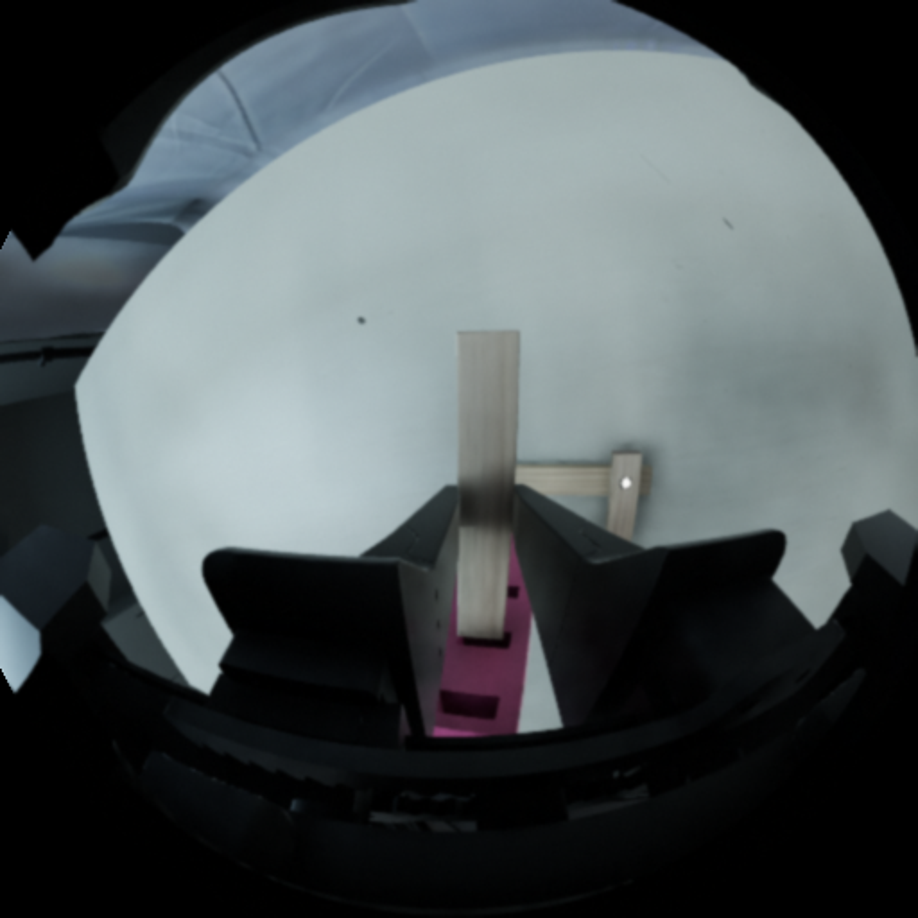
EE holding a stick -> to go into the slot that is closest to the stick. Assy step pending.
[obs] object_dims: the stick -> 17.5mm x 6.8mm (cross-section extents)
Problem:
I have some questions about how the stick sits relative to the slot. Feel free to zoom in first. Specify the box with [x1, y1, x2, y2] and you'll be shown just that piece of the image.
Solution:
[370, 510, 560, 700]
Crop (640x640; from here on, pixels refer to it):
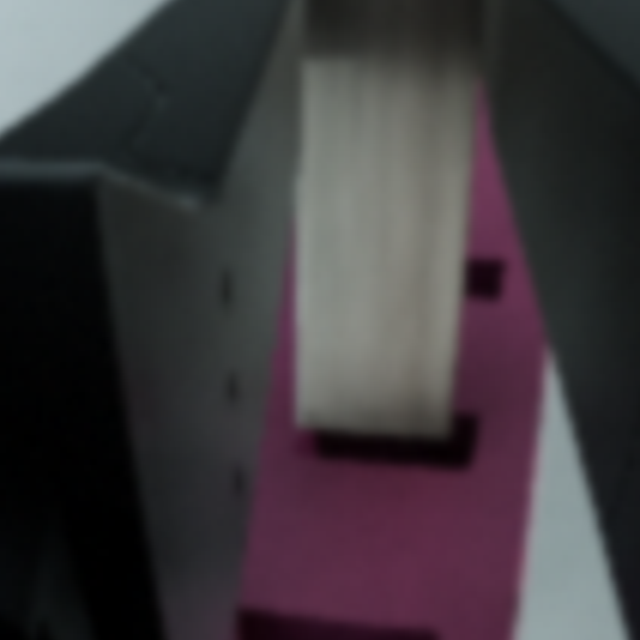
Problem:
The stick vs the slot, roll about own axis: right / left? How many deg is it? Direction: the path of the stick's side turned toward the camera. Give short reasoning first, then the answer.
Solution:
Across its leading end, its midline runs from (301, 413) to (449, 420)
Matched to the slot, that would run from (303, 406) to (448, 427)
So it's rolled about 8° right
So: 8° right
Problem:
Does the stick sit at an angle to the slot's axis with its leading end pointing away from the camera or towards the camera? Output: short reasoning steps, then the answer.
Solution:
If it were straight, the stick would be seen about 48° from end-on
It's seen about 44° from end-on
Its back end leans 48 - 44 = 4° towards the camera, so its leading end points away from the camera
So: away
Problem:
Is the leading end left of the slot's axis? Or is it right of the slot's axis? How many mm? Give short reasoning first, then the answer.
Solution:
Leading end at (375, 417), slot at (388, 435)
Gap along the axis ≈ 1.1 mm
Pushed straight in, it lands at (375, 424)
Its miss has a component of 12.2 px left
Scale that way ≈ 8.49 px/mm
Offset = 12.2 / 8.49 = 1.4 mm
So: 1.4 mm left
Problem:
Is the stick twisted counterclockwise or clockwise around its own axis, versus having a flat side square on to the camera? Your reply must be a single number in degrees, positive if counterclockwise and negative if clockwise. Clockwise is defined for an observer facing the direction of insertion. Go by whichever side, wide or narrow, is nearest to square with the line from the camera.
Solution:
-1
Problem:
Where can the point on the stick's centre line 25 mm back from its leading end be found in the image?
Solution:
(382, 256)
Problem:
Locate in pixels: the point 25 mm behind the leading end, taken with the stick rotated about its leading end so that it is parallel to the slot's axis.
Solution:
(365, 248)
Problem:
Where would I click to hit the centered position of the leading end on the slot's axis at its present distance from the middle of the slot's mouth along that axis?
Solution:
(388, 429)
